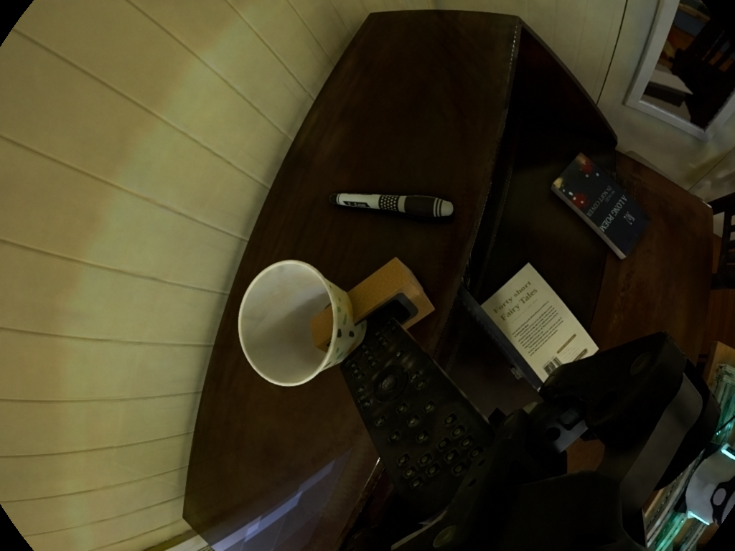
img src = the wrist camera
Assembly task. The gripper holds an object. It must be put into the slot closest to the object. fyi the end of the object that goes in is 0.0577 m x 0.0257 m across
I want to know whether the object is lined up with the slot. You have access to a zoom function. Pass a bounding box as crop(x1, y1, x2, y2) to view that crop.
crop(270, 220, 560, 510)
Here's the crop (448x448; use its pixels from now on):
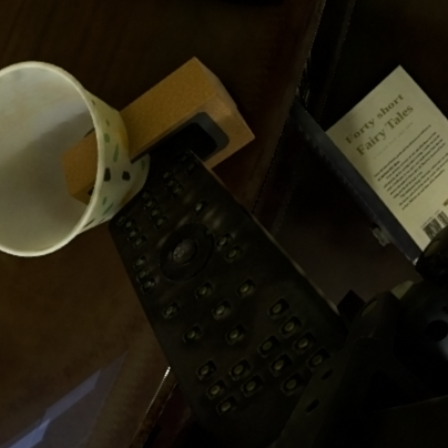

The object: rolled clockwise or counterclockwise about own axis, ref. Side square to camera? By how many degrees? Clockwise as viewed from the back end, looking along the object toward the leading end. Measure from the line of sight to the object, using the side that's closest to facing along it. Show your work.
Across its leading end, its midline runs from x=122, y=230 to x=196, y=160
Square to the camera, that would run from x=114, y=223 to x=202, y=168
So it's rolled about 15° counterclockwise
=> 15° counterclockwise

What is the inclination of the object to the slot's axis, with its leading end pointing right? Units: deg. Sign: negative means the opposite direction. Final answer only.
-7

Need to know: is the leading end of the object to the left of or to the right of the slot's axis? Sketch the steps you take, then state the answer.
Leading end at x=158, y=196, slot at x=160, y=167
Gap along the axis ≈ 14.4 mm
Pushed straight in, it lands at x=150, y=175
Its miss has a component of 12.1 px left
Scale that way ≈ 1.89 px/mm
Offset = 12.1 / 1.89 = 6.4 mm
=> left

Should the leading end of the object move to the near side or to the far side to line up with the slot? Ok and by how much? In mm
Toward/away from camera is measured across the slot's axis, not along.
3.4 mm to the near side

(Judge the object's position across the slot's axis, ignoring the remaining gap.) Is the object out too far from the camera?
Yes

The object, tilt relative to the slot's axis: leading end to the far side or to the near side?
far side

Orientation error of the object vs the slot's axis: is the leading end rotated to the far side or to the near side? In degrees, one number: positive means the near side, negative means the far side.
-18
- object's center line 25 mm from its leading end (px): x=176, y=223
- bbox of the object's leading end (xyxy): [106, 147, 208, 240]
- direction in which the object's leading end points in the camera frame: [-0.32, -0.32, 0.89]
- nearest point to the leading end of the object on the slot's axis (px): x=169, y=188
